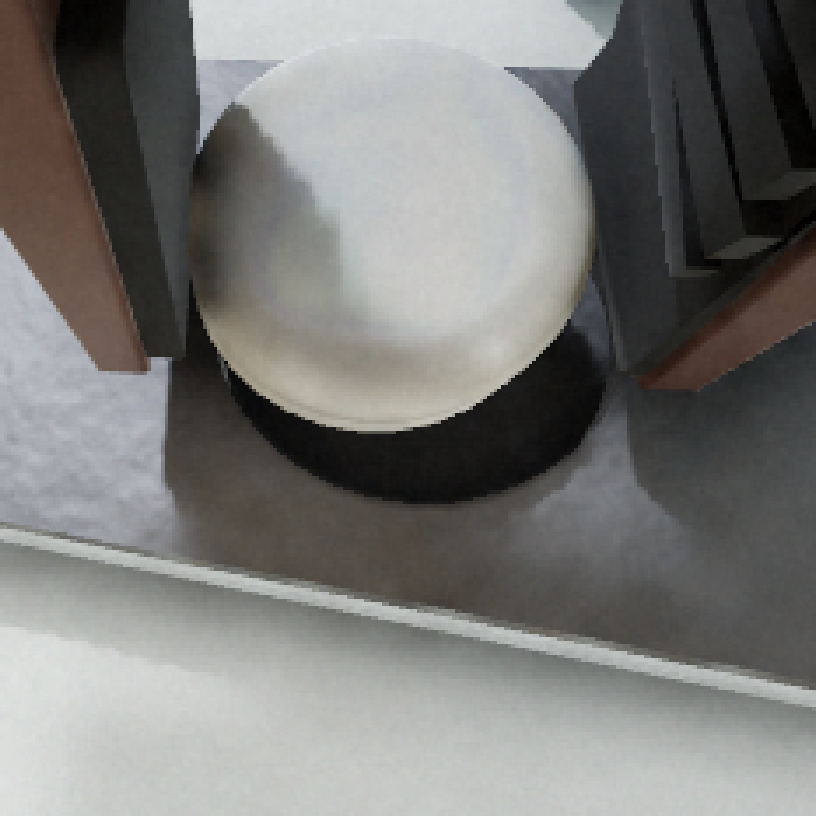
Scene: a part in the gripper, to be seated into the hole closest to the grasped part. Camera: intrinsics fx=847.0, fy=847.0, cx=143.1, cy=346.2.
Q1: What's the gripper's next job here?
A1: Swing the part's upper end 6.4° left and 7.2° to the far side, pivoting on its bottom. Move the part 4 mm right and 3 mm to the near side. Then push it straight in.
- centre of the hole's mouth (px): (411, 304)
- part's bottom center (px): (366, 258)
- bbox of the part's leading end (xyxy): [191, 98, 553, 433]
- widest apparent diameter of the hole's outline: 420 px
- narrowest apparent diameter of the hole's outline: 367 px
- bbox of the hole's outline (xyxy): [213, 135, 633, 503]
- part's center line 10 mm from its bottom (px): (381, 216)
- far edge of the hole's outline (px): (424, 135)
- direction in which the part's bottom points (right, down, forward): [0.14, 0.23, 0.96]
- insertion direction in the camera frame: [0.22, 0.36, 0.91]
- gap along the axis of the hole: 4 mm
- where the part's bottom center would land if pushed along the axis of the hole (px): (366, 277)
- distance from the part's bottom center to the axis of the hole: 5 mm
